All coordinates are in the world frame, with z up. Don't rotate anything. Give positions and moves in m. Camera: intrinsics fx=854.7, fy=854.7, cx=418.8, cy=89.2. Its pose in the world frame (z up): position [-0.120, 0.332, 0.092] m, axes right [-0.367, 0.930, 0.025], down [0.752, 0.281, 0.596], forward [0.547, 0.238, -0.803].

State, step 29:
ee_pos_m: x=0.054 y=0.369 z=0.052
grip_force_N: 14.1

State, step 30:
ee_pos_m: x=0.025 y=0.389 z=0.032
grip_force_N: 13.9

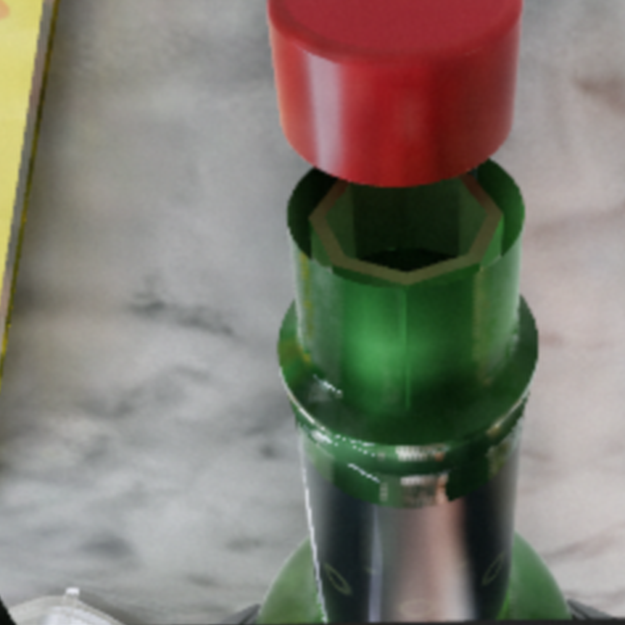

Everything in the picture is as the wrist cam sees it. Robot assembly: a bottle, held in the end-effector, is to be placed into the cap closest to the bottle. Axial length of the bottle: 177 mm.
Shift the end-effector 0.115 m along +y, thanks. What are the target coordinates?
x=0.025 y=0.504 z=0.032
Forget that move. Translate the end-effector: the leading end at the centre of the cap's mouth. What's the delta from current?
x=-0.004 y=-0.002 z=-0.010
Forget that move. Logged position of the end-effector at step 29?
x=0.054 y=0.369 z=0.052
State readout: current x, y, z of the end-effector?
x=0.025 y=0.389 z=0.032
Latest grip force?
13.9 N
